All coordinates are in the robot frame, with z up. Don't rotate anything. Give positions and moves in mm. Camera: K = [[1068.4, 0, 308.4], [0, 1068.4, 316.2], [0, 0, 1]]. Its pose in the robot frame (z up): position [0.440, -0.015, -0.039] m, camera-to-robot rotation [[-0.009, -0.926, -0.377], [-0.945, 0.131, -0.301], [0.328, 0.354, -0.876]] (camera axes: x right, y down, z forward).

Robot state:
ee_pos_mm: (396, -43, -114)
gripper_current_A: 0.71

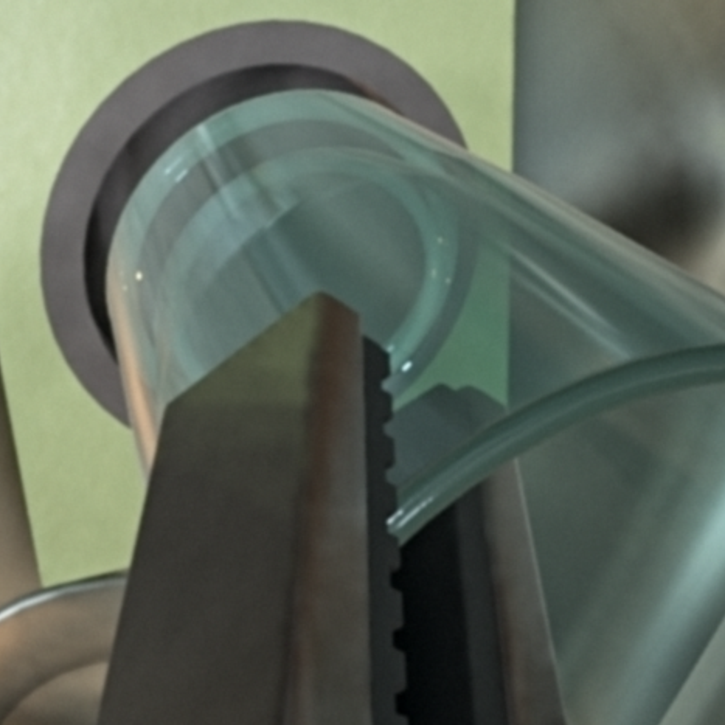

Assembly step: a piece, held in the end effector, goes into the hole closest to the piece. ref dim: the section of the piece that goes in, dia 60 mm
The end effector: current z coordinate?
-114
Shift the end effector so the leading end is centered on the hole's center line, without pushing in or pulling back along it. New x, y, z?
(396, -42, -114)
